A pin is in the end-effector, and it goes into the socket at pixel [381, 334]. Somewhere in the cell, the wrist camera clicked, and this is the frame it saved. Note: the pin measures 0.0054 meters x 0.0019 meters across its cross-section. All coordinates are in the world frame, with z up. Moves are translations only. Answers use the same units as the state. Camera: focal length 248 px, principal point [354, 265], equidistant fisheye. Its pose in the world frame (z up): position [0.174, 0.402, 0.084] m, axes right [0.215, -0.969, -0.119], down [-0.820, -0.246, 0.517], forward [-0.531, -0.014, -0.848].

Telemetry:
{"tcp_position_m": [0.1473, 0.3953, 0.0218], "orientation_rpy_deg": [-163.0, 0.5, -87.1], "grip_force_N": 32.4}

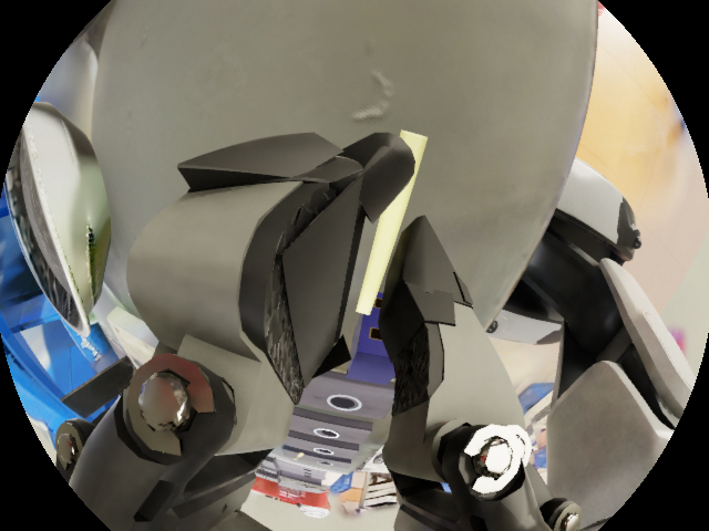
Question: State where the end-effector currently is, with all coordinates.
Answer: [0.1473, 0.3953, 0.0218]
